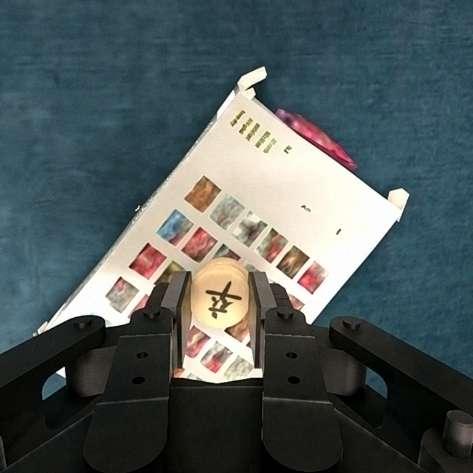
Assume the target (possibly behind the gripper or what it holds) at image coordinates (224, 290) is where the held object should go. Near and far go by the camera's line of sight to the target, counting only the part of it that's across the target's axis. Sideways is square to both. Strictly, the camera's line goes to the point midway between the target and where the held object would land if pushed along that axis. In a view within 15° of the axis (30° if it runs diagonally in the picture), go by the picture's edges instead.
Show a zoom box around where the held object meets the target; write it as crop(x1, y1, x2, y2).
crop(170, 210, 310, 350)
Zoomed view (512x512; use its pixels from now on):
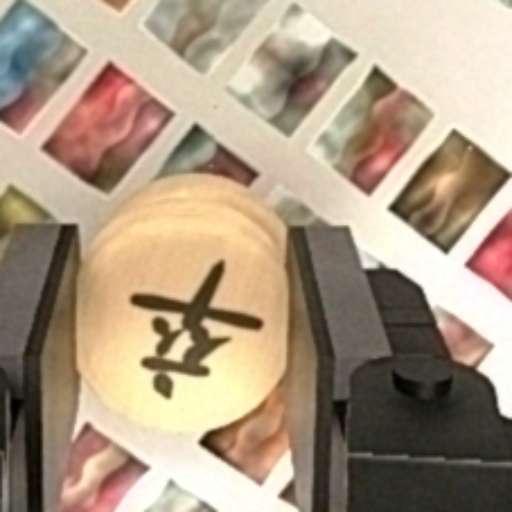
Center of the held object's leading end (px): (182, 299)
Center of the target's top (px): (201, 293)
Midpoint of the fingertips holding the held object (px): (182, 330)
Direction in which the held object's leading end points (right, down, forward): [-0.03, -0.18, 0.98]
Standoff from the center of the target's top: 1.8 mm
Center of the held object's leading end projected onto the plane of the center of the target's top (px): (180, 295)
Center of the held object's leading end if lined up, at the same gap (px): (203, 297)

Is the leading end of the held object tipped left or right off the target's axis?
Right

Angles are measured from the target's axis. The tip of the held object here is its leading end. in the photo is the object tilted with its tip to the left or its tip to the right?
right
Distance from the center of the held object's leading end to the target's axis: 2.4 mm
